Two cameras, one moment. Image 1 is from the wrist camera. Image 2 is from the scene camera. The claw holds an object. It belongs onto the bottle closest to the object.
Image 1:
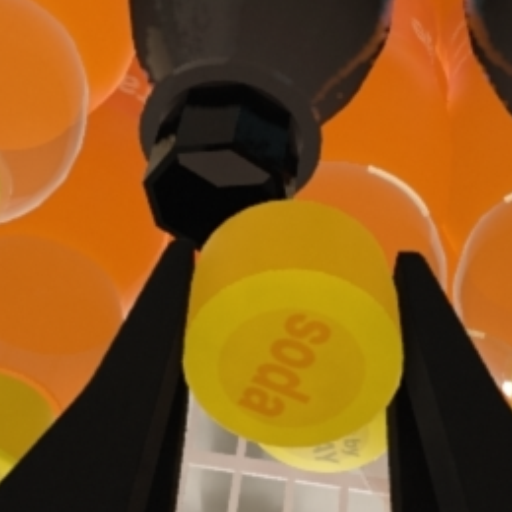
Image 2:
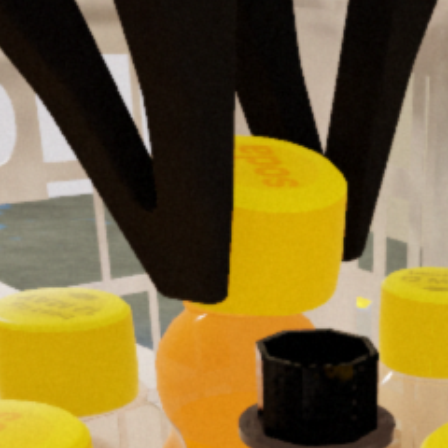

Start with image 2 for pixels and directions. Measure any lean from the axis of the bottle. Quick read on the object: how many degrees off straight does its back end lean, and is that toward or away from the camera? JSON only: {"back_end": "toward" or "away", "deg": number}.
{"back_end": "toward", "deg": 12.3}
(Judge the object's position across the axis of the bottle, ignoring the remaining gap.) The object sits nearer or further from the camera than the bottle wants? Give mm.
Nearer, 8 mm.
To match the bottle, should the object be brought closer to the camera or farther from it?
Farther
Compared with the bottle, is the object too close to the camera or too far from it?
Too close
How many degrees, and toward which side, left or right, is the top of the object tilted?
5.1 degrees, right
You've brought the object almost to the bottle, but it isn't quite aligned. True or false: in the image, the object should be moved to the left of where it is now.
False
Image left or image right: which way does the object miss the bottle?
Image left
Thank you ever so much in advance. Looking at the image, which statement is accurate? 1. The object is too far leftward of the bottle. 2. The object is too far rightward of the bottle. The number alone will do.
1
